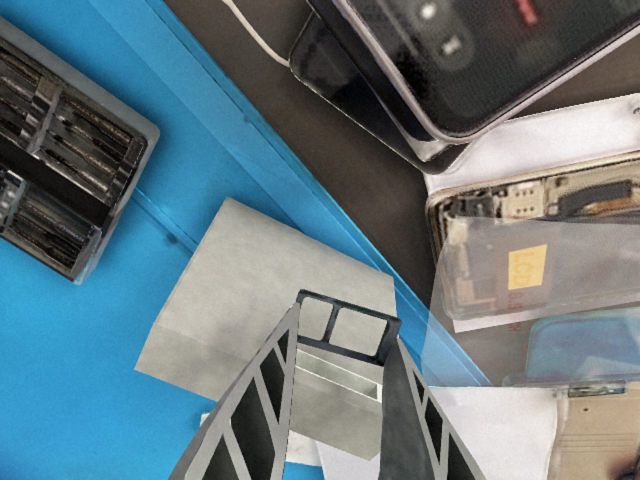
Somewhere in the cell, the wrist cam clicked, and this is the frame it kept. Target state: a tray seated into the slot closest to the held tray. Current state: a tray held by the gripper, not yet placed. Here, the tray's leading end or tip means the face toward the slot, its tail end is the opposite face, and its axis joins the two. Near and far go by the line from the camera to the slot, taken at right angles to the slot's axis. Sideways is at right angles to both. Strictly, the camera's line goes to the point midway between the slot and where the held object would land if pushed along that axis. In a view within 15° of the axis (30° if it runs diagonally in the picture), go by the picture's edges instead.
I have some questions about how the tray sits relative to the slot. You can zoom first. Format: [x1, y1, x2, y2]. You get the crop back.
[170, 230, 420, 480]
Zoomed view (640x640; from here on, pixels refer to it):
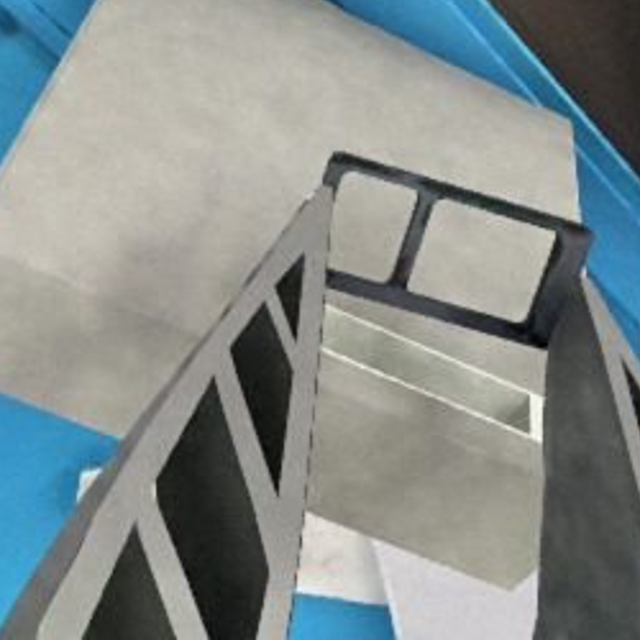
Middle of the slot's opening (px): (407, 361)
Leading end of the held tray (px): (424, 316)
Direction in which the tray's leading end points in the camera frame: [-0.34, 0.94, 0.07]
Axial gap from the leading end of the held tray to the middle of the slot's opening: 18.1 mm
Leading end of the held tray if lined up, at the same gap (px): (480, 272)
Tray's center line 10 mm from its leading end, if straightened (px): (471, 258)
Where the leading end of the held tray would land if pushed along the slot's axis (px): (349, 410)
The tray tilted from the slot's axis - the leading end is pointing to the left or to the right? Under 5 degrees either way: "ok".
Right
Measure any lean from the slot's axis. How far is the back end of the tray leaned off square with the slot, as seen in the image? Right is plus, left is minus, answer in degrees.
-18°
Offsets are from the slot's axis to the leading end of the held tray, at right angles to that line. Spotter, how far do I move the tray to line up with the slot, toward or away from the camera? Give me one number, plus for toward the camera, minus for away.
-12.2 mm
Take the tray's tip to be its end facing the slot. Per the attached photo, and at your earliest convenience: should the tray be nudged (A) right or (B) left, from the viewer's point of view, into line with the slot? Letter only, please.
A
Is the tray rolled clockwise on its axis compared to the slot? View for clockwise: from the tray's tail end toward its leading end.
No
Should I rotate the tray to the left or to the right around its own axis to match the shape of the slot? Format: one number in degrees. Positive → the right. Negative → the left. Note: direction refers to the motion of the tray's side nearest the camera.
-6
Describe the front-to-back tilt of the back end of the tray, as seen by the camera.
Leaning away from the camera
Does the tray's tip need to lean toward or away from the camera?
It needs to lean away from the camera.
